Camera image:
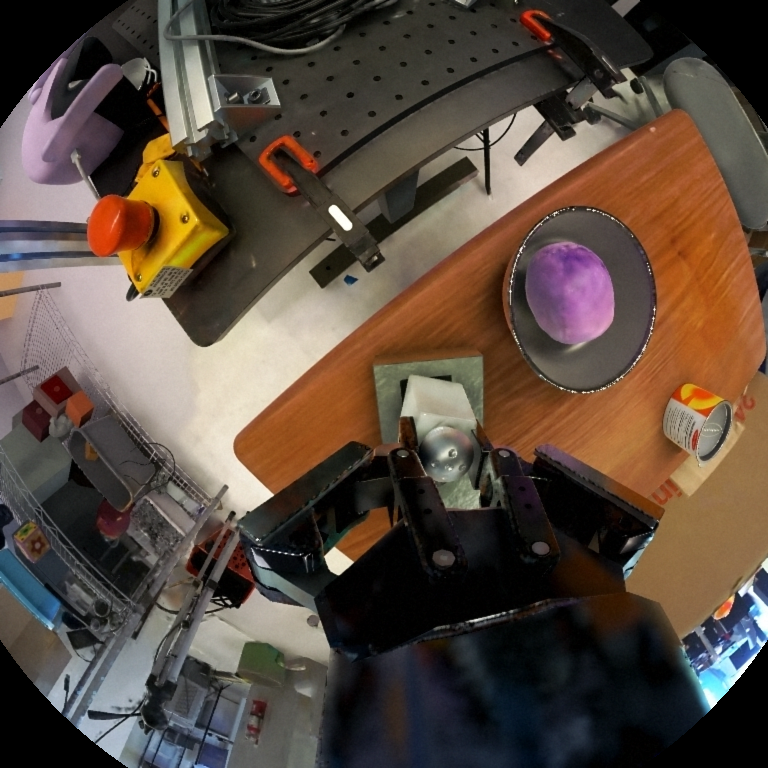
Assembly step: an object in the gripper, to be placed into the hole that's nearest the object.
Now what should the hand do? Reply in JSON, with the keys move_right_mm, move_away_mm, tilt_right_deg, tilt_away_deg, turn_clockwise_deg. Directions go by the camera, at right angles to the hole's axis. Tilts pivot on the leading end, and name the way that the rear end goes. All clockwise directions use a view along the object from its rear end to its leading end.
{"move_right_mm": -0.4, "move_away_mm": -0.3, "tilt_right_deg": 0, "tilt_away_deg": 1, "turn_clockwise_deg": -16}
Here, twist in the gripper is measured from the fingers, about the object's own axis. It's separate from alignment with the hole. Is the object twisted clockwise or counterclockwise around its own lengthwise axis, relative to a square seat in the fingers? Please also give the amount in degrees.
9° clockwise
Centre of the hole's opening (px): (429, 403)
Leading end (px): (430, 404)
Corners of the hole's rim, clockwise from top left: (399, 379), (455, 374), (457, 425), (404, 430)
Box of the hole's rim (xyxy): [399, 374, 457, 430]
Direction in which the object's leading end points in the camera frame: [0.03, -0.28, 0.96]
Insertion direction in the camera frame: [0.03, -0.31, 0.95]
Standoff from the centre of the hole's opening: 0.07 cm
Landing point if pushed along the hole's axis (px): (430, 403)
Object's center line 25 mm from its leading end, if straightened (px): (435, 420)
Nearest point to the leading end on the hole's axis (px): (429, 403)
